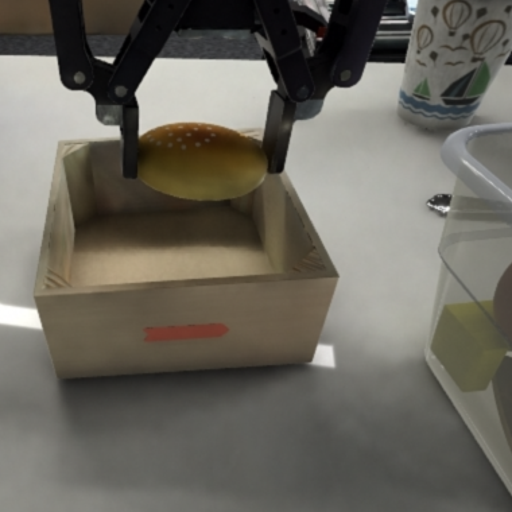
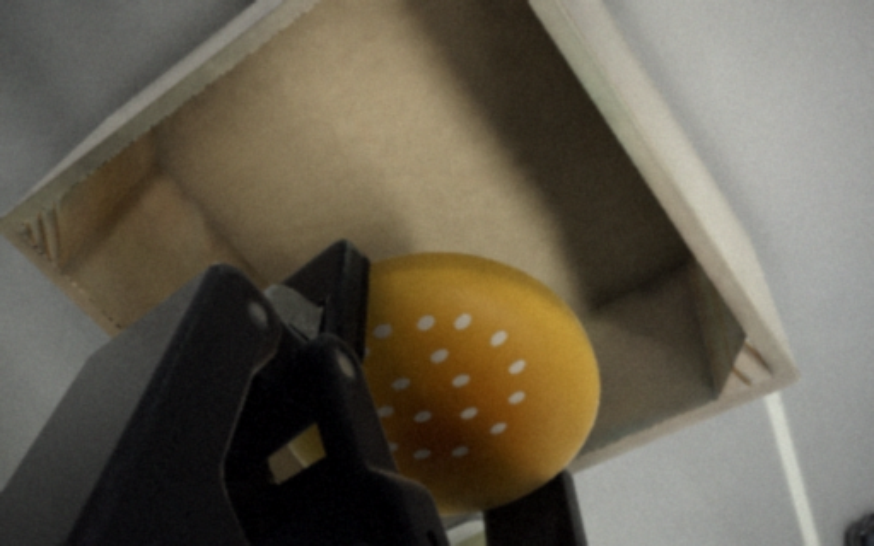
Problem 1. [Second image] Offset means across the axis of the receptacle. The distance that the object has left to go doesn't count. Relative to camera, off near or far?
Far

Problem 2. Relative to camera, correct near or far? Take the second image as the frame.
Near

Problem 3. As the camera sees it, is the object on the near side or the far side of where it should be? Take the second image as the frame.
the far side

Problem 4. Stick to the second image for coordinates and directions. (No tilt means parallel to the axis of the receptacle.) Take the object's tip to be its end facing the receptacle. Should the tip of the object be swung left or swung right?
It should be swung right.

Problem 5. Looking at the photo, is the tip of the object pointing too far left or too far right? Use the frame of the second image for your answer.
It's pointing too far left.

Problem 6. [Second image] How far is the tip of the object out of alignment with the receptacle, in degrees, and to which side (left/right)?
7.0 degrees, left

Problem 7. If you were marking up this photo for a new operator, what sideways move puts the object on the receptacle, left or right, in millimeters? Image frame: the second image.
Left, 13 mm
